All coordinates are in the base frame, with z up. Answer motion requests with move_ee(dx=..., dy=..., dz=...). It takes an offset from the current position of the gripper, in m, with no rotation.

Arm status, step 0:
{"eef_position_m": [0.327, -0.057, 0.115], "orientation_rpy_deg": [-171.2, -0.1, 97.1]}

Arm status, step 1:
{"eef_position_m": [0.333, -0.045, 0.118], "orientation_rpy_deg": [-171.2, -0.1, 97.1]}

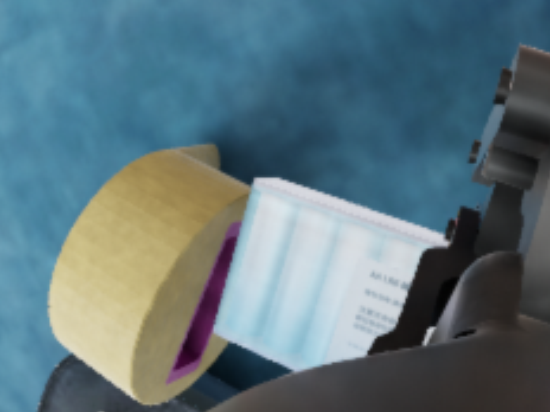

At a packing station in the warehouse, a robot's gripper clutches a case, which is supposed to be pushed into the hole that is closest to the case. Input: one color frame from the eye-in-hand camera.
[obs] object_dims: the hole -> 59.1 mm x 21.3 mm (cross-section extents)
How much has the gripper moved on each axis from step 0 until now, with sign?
[0.006, 0.012, 0.003]
